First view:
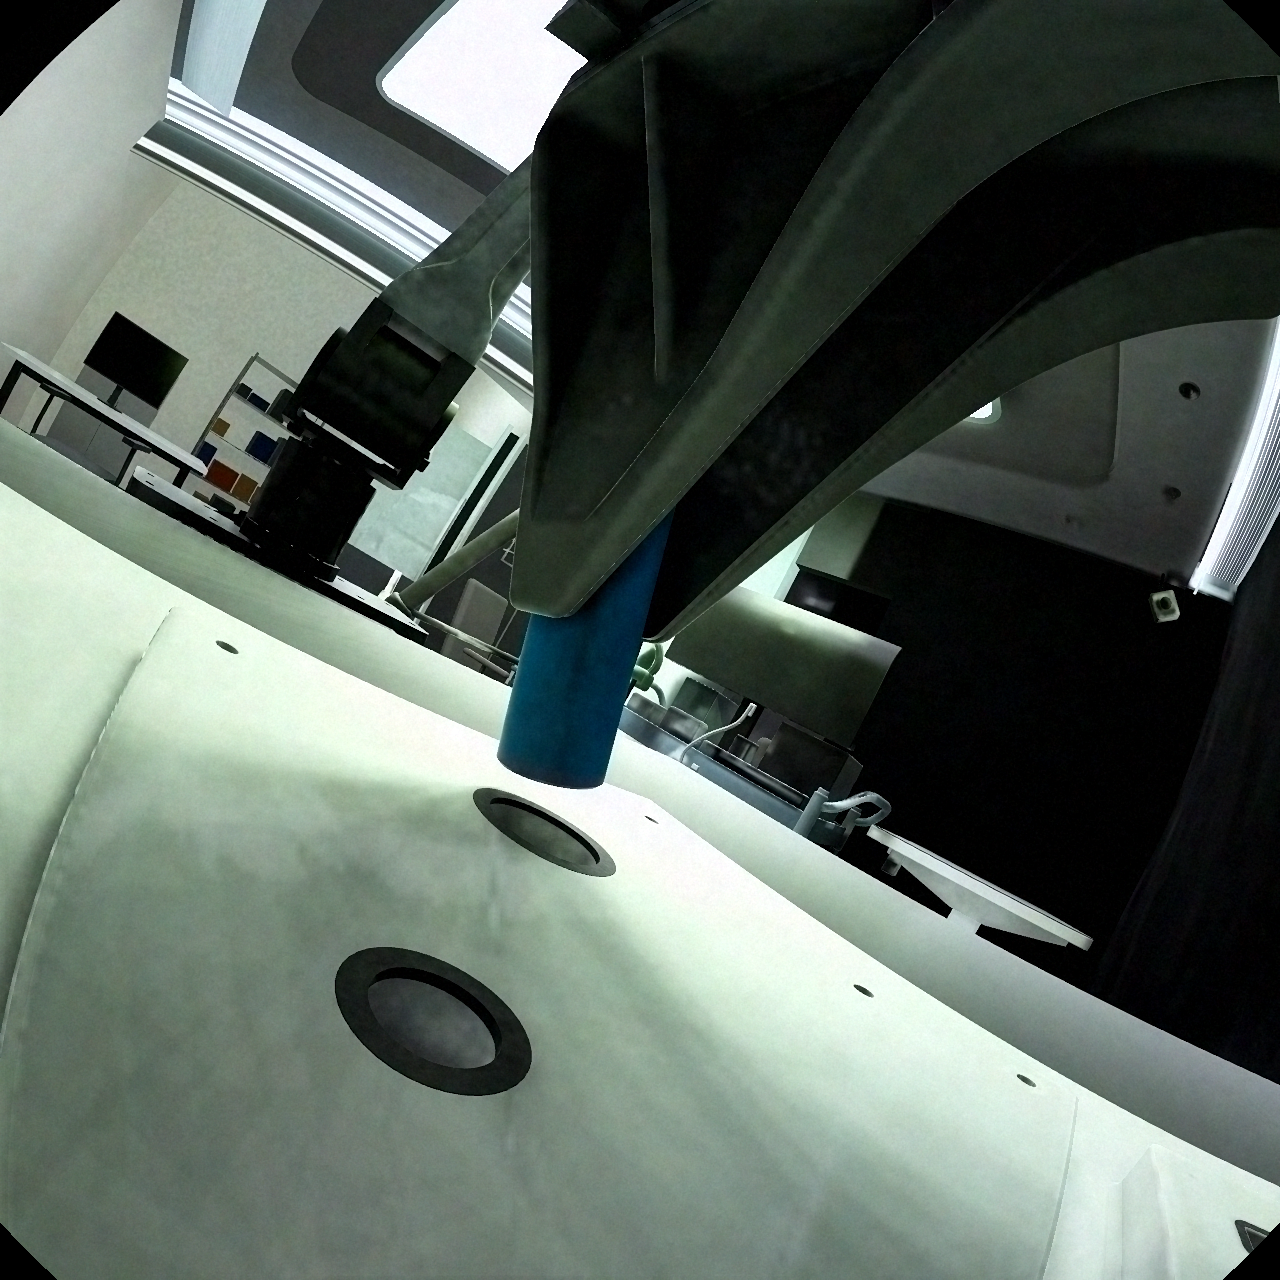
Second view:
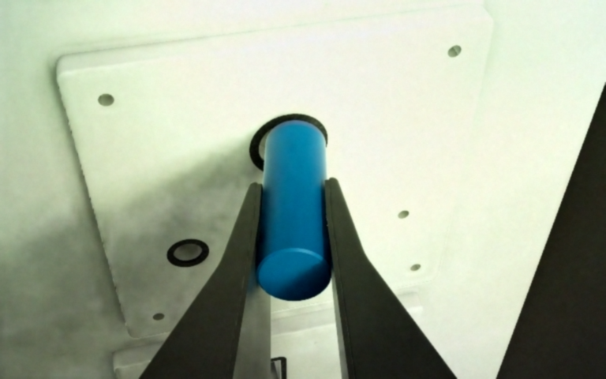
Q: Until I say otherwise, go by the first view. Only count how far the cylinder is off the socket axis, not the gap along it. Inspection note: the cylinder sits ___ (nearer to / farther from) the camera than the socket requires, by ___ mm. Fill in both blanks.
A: Farther from, 5 mm
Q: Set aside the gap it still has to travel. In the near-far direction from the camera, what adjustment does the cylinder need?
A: Move it nearer the camera.
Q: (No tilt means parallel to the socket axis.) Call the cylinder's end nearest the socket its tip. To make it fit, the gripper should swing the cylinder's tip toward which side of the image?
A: Left
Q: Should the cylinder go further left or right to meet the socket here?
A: right
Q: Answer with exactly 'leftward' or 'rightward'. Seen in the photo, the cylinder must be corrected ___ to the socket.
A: rightward
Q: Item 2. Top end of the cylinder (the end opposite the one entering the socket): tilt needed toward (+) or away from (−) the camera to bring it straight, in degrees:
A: -4°
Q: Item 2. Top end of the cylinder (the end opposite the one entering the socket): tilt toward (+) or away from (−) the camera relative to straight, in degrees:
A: 4°
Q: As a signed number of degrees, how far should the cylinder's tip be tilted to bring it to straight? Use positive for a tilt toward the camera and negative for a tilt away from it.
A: +4°
